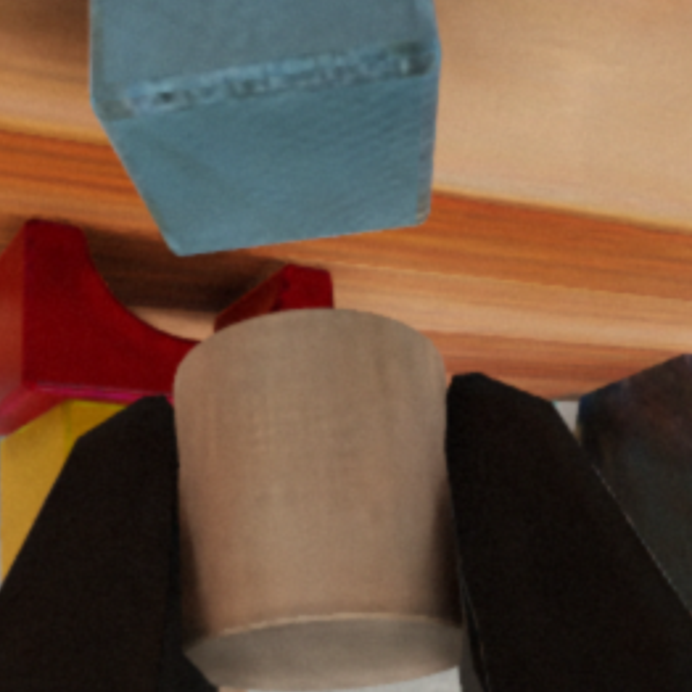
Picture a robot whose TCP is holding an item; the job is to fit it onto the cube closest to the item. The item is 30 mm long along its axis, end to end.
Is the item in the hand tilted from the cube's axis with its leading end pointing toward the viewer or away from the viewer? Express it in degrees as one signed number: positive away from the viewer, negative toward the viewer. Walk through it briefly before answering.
If it were straight, the item would be seen about 73° from end-on
It's seen about 61° from end-on
Its tail end leans 73 - 61 = 12° toward the viewer, so its leading end points away from the viewer
=> 12
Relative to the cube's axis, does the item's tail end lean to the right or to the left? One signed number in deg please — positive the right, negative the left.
-1
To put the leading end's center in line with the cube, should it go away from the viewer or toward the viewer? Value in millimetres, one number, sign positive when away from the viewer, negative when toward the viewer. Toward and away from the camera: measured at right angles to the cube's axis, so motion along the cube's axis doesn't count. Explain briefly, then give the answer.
Leading end at [308, 379], cube at [283, 178]
Gap along the axis ≈ 14.2 mm
Pushed straight on, it lands at [297, 259]
Its miss has a component of 80.7 px away from the viewer
Scale that way ≈ 4.34 px/mm
Offset = 80.7 / 4.34 = 18.6 mm
=> -18.6
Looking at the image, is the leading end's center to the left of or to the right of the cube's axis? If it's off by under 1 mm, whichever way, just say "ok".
ok
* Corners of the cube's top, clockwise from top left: [81, 111], [443, 58], [434, 229], [172, 262]
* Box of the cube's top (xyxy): [81, 58, 443, 262]
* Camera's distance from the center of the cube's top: 9.1 cm
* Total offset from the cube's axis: 18.6 mm
